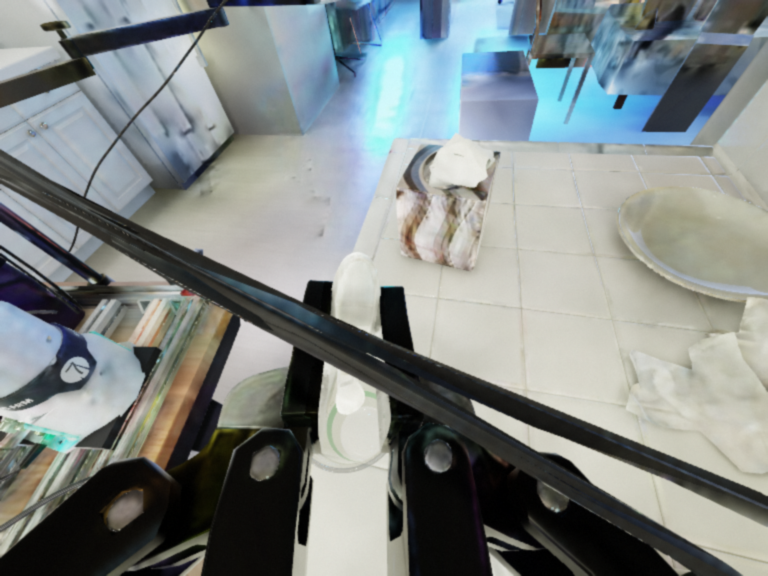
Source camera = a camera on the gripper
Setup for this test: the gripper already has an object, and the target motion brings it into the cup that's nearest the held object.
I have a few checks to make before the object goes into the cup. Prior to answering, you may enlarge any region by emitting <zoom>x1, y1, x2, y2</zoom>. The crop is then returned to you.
<zoom>150, 230, 490, 570</zoom>
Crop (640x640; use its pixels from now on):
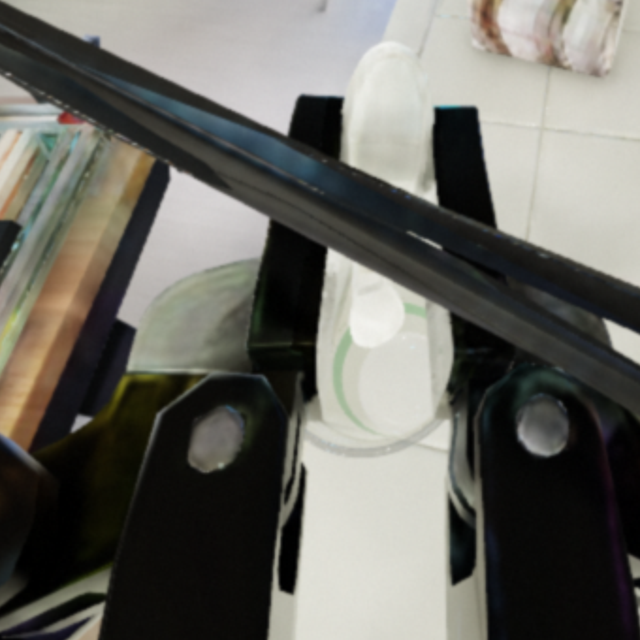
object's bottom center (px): (366, 345)
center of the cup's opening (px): (370, 330)
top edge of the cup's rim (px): (377, 233)
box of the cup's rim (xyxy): [269, 233, 473, 449]
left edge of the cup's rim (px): (270, 332)
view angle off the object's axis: 12 degrees
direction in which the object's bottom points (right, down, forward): [-0.13, 0.56, 0.82]
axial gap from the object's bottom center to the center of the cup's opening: 50 mm
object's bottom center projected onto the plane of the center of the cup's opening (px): (389, 376)

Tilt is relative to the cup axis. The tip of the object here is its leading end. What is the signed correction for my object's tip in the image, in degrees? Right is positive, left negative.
12°

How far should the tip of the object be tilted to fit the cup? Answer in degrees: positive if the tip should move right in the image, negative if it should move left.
+12°

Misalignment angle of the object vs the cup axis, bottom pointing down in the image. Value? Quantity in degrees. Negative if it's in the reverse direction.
-2

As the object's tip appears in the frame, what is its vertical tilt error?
Tip tilted up

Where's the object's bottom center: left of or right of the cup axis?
right

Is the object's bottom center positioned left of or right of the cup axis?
right

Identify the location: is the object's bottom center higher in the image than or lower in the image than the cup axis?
lower
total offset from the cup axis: 21 mm
